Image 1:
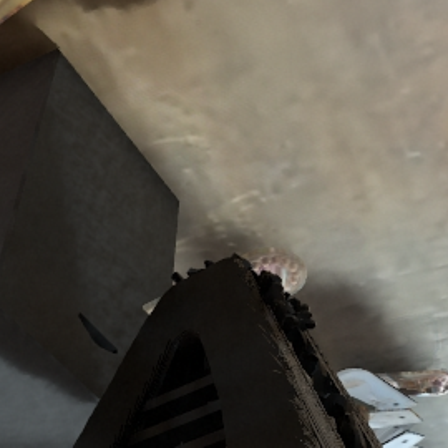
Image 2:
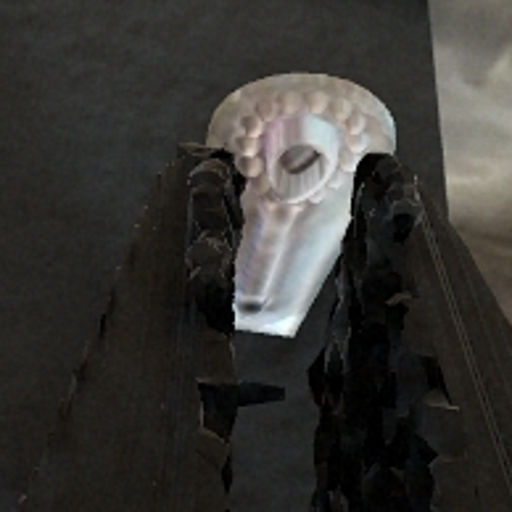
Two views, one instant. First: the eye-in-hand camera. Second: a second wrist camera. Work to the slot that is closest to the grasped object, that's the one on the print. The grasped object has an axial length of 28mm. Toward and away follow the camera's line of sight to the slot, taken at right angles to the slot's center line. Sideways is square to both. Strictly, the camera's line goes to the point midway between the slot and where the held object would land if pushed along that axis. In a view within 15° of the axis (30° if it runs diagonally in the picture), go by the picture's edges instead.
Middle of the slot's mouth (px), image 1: [97, 337]
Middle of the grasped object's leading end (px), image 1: [157, 320]
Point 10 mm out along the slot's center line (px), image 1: [145, 321]
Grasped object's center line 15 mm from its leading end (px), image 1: [232, 290]
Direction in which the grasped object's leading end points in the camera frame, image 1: [-0.84, 0.40, 0.38]
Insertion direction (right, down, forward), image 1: [-0.88, 0.34, 0.34]
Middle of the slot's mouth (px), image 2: [214, 391]
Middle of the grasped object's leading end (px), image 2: [238, 325]
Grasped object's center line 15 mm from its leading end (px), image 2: [279, 208]
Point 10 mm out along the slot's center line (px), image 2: [245, 330]
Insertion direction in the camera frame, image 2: [-0.24, 0.66, 0.71]
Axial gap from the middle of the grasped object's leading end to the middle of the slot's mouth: 13 mm
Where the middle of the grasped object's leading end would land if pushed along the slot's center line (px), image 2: [196, 408]
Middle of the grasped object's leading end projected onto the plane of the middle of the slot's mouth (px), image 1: [91, 341]

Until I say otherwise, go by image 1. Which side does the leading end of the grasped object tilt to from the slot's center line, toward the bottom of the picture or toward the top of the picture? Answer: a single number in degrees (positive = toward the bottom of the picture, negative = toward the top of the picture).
3

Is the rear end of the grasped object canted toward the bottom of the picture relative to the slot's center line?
No

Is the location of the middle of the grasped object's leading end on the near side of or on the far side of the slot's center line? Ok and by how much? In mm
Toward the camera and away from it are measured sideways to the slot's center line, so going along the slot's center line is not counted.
2 mm to the near side

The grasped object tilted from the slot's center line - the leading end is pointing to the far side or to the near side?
Far side

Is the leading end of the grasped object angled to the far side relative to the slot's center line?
Yes
